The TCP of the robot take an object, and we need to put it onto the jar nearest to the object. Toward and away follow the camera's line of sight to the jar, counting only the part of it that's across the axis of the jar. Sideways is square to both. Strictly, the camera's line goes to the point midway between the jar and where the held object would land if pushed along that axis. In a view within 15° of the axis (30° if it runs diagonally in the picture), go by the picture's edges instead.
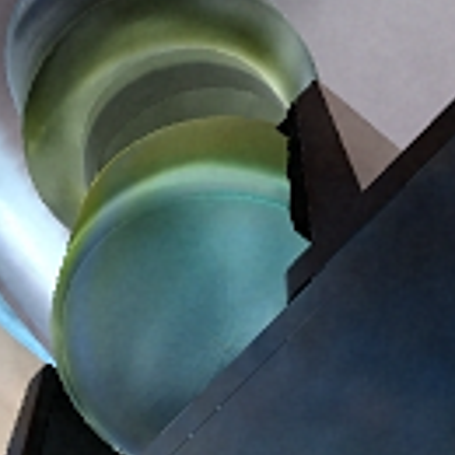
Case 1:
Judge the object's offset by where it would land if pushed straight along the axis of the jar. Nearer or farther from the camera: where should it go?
farther
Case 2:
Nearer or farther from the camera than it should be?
nearer
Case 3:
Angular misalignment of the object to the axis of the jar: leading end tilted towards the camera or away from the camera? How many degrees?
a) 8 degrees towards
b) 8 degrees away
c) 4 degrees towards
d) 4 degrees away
b
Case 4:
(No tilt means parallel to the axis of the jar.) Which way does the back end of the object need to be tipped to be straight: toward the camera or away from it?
The back end needs to be tipped away from the camera.
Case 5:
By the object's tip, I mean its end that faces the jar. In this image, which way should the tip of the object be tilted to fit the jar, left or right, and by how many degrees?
Left, 12 degrees
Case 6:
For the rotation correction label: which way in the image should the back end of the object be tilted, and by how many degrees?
Right, 12°
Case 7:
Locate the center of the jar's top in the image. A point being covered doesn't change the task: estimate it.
(206, 195)
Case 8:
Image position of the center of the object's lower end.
(234, 269)
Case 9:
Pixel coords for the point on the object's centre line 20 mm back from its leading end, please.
(228, 334)
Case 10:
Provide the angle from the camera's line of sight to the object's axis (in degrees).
25 degrees
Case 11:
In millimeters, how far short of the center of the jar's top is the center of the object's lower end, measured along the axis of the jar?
29.6 mm
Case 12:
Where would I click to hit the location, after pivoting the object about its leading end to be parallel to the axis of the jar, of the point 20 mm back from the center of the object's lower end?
(265, 339)
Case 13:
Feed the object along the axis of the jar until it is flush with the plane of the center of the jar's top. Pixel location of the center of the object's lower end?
(198, 186)
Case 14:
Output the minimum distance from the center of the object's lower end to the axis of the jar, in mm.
2.3 mm
